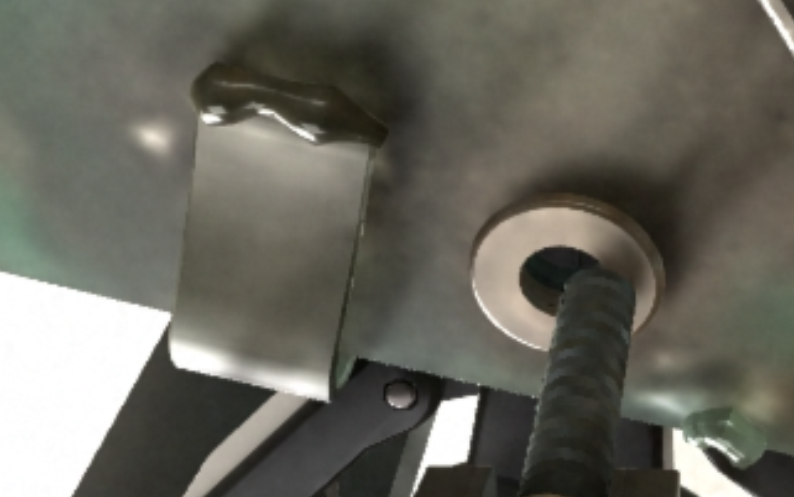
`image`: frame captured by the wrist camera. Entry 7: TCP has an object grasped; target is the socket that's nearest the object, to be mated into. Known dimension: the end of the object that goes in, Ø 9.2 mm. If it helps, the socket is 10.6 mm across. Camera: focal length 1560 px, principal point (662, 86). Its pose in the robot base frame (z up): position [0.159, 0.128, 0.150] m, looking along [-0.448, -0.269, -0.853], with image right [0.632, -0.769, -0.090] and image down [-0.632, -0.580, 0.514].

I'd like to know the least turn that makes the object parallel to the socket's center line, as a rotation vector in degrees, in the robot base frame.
[0, 0, 0]
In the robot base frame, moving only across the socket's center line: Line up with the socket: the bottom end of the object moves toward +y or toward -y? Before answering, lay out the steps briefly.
Move to the right ≈ -4.4 mm, along [0.48, -0.88, 0.00]
Move further from the camera ≈ -0.3 mm, along [-0.88, -0.48, 0.00]
y: -4.4 × -0.88 + -0.3 × -0.48 = 4.0 mm
=> +y
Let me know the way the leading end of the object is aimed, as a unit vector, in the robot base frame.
[-0.01, 0.01, -1.00]
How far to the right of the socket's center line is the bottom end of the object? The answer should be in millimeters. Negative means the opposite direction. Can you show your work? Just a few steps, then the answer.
Leading end at (599, 293), socket at (564, 282)
Gap along the axis ≈ 0.4 mm
Pushed straight in, it lands at (600, 292)
Its miss has a component of 36.7 px to the right
Scale that way ≈ 8.27 px/mm
Offset = 36.7 / 8.27 = 4.4 mm
=> 4.4
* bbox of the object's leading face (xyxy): [562, 264, 636, 323]
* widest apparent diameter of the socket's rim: 93 px
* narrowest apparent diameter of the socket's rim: 72 px
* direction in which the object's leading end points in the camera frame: [0.08, -0.52, 0.85]
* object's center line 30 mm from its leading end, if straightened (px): (563, 474)
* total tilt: 1 degree
